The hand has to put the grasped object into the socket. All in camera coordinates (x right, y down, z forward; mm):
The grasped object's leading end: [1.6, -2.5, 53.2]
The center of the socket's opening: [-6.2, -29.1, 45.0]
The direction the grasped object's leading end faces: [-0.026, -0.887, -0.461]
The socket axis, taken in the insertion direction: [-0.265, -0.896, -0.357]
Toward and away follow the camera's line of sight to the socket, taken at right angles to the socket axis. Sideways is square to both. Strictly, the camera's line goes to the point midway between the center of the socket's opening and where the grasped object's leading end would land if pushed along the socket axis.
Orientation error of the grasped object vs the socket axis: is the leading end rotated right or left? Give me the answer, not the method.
right
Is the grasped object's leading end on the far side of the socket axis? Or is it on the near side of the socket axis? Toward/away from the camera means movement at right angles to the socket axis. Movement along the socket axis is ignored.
near side
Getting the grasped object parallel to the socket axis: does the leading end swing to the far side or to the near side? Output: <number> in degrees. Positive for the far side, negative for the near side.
7
